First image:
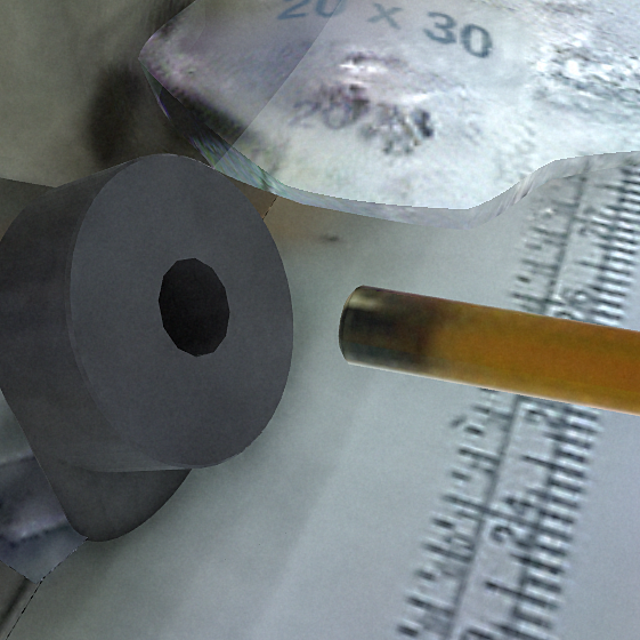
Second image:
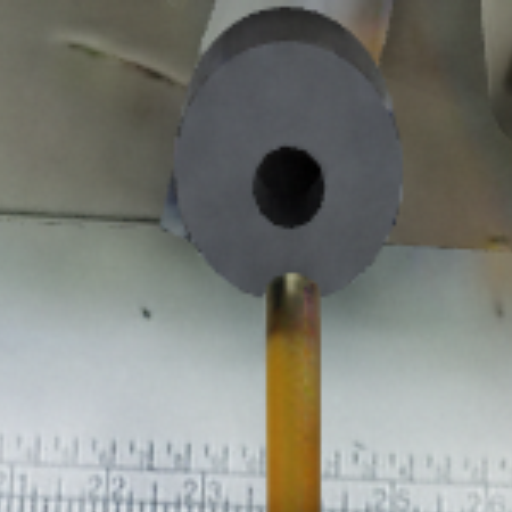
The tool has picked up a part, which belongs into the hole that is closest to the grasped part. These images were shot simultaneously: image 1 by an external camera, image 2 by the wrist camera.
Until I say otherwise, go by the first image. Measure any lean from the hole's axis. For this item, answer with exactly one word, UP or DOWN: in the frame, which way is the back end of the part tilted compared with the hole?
DOWN

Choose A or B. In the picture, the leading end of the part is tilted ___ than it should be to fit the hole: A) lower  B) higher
B

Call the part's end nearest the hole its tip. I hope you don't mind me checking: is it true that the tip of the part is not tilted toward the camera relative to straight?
No

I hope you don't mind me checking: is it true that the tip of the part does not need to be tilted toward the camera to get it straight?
Yes

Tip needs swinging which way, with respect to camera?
Away from the camera.

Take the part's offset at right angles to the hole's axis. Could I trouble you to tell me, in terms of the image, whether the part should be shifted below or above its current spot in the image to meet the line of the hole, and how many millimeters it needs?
Above, 6.5 mm

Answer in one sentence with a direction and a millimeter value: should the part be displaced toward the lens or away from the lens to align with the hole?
It should be displaced 6.4 mm toward the lens.

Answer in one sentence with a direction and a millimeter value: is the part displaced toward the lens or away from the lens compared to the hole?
It is displaced 6.4 mm away from the lens.
